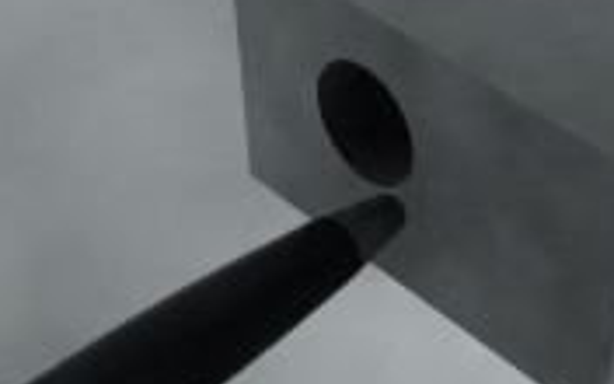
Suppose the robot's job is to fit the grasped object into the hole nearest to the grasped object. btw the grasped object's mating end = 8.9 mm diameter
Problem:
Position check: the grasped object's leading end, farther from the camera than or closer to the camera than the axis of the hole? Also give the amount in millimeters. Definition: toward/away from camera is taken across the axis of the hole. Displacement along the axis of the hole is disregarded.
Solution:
0.6 mm closer
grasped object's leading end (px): (396, 207)
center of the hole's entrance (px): (364, 125)
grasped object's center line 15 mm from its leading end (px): (265, 294)
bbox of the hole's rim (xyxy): [316, 59, 413, 187]
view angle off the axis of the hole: 58°
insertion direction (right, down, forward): [0.74, -0.52, 0.43]
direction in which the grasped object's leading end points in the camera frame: [0.74, -0.52, 0.42]
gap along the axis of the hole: 2.0 mm
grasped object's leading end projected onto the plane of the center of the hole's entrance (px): (412, 197)
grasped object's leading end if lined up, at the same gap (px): (347, 135)
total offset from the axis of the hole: 7.6 mm
